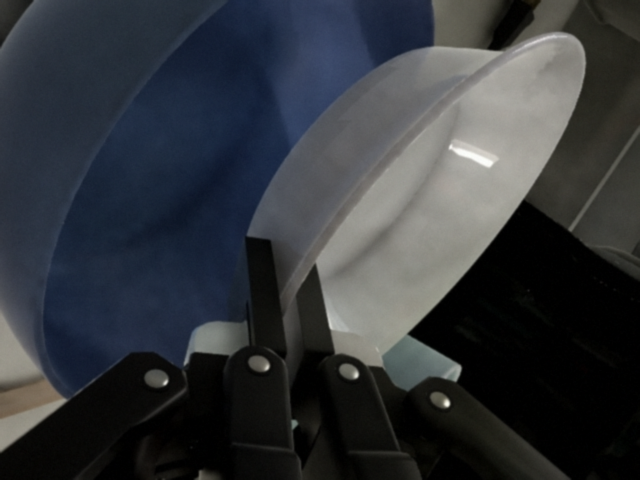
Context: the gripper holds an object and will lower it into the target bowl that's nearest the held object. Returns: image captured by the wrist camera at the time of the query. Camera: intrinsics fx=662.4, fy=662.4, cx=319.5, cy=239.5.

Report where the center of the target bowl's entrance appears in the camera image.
(272, 203)

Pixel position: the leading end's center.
(354, 179)

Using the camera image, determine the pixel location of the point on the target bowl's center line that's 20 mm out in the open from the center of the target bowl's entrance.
(318, 237)

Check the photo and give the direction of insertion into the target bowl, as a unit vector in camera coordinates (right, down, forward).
[-0.75, -0.55, 0.37]

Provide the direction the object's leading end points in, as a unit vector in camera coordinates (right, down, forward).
[-0.69, -0.62, 0.38]

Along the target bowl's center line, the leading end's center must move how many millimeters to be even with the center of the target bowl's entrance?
17.9 mm

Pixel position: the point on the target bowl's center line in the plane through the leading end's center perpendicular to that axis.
(313, 233)

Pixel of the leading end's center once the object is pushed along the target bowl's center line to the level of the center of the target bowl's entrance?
(312, 151)

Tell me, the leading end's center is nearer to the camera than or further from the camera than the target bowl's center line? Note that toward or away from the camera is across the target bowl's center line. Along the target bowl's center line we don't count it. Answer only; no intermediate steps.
Further

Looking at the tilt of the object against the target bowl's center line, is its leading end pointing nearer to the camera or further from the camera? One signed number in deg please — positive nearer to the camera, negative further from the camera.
-1

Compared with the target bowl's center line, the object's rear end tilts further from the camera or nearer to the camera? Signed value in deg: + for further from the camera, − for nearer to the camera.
-1

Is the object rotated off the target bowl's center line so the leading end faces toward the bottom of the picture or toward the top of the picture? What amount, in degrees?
Up, 5°

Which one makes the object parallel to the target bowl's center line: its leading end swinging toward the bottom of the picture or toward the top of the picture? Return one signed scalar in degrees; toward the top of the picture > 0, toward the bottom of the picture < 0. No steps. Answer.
-5

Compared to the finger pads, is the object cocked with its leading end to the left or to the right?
Left
